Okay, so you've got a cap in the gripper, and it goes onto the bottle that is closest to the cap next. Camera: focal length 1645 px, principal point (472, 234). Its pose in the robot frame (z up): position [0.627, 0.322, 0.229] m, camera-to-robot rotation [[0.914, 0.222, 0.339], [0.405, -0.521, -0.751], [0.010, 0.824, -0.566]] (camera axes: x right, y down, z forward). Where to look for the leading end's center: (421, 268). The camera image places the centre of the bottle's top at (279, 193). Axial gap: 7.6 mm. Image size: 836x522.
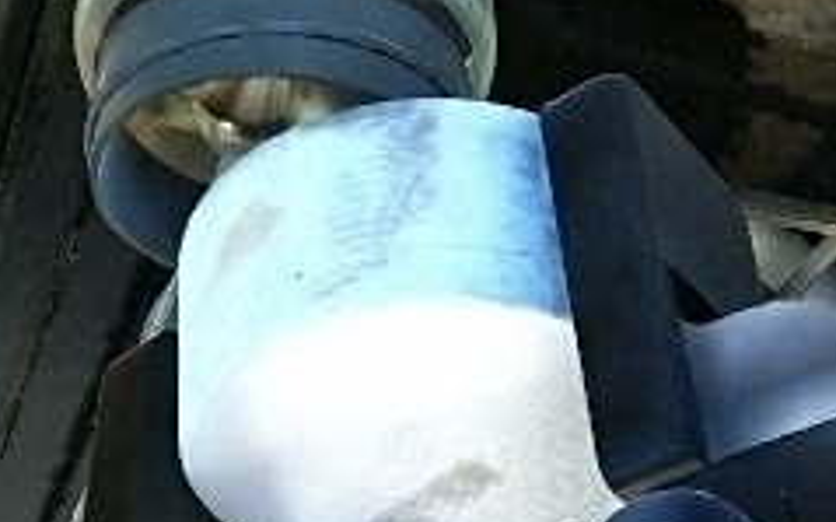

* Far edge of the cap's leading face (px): (409, 407)
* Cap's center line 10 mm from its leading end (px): (427, 361)
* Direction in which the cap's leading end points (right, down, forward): [-0.08, -0.75, 0.66]
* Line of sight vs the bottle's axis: 54.3°
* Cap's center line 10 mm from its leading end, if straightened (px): (420, 369)
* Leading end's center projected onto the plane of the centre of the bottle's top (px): (421, 196)
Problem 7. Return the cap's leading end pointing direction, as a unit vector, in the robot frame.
[-0.01, -0.13, -0.99]
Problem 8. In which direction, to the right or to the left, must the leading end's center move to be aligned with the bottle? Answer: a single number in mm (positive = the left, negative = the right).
+12.5
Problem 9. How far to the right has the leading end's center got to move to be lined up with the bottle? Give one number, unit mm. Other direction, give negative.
-12.5
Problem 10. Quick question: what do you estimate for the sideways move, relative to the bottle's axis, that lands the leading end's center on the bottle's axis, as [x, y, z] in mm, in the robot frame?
[-11.7, -4.4, 0.0]
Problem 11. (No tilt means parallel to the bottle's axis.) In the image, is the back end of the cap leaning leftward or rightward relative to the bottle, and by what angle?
Rightward, 3.3°
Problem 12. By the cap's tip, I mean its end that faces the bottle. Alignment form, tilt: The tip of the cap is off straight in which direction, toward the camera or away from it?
The tip is off straight by 6.9° away from the camera.
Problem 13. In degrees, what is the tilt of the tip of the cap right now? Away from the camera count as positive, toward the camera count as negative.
+6.9°
